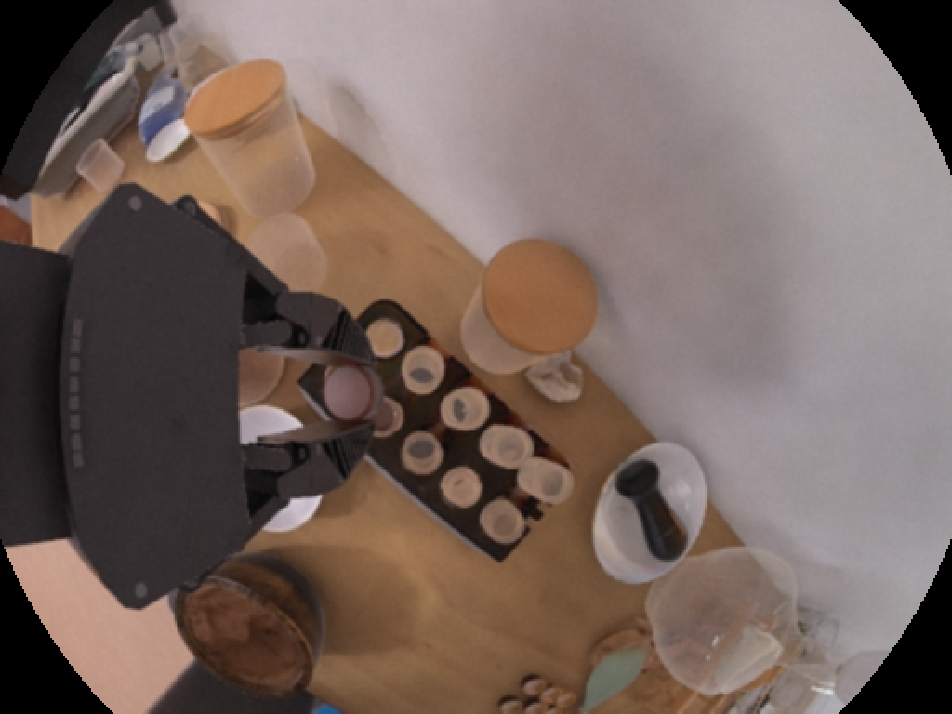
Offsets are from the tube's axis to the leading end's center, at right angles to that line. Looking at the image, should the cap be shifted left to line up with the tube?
No
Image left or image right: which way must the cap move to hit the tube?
Image right
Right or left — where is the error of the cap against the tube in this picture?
Left
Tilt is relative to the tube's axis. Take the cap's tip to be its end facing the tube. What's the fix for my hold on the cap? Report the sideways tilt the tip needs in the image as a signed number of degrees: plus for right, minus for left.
-15°
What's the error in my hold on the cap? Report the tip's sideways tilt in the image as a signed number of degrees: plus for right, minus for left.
15°
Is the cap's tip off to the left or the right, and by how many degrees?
The right, 15°
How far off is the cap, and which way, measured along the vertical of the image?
13.1 mm toward the top
